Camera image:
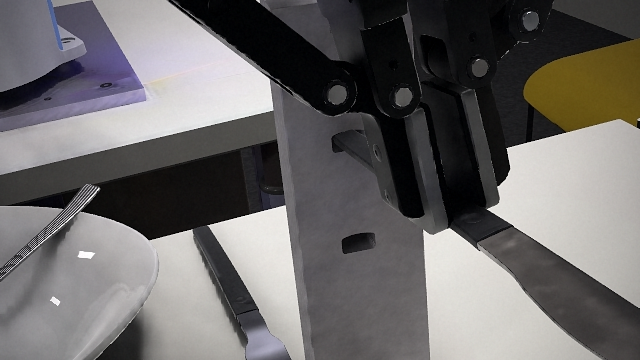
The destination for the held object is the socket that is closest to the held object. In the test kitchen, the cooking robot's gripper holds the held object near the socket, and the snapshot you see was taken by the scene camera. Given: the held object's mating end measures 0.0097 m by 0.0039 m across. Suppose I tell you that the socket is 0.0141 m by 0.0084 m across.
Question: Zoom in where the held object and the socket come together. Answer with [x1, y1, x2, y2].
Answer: [270, 70, 380, 180]
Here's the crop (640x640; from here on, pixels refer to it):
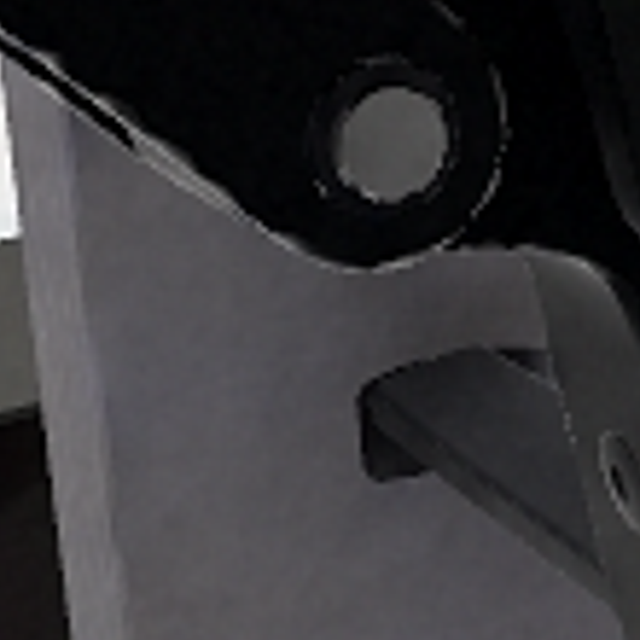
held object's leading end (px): (424, 380)
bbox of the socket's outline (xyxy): [357, 346, 567, 482]
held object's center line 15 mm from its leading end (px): (512, 440)
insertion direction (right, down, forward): [-0.22, -0.41, 0.89]
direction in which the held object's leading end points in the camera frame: [-0.35, -0.29, 0.89]
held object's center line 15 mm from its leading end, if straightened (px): (482, 467)
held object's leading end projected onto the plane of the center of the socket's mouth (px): (415, 367)

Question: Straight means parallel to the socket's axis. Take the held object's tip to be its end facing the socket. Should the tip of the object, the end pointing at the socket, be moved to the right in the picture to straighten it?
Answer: Yes

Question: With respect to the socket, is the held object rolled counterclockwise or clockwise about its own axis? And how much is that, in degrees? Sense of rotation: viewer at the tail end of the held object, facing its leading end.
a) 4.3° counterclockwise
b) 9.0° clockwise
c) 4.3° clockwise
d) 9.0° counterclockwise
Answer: d

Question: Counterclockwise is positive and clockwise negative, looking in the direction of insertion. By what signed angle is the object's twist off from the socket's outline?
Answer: +9.0°

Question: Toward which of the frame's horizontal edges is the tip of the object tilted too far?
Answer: Toward the bottom edge

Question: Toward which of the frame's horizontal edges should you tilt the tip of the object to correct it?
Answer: Toward the top edge

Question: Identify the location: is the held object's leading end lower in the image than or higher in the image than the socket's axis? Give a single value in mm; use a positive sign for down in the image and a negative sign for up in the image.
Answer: -3.2

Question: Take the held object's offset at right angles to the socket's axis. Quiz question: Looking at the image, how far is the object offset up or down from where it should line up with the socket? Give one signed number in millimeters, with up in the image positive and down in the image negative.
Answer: +3.2 mm
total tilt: 9.7°
